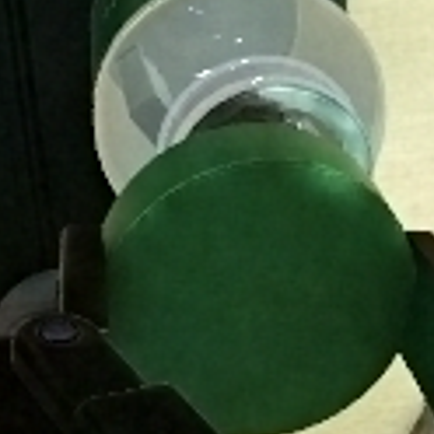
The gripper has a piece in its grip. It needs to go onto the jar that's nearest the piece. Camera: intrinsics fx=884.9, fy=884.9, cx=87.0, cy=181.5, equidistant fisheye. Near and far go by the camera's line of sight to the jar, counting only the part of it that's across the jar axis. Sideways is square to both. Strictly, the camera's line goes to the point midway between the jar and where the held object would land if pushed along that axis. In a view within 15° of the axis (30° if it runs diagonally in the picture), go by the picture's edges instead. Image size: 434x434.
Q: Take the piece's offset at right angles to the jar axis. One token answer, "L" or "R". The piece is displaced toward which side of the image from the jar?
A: L
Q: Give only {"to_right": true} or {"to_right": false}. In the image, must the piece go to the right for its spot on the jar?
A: {"to_right": true}
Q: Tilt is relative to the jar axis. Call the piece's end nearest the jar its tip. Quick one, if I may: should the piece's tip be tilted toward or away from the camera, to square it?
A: Toward
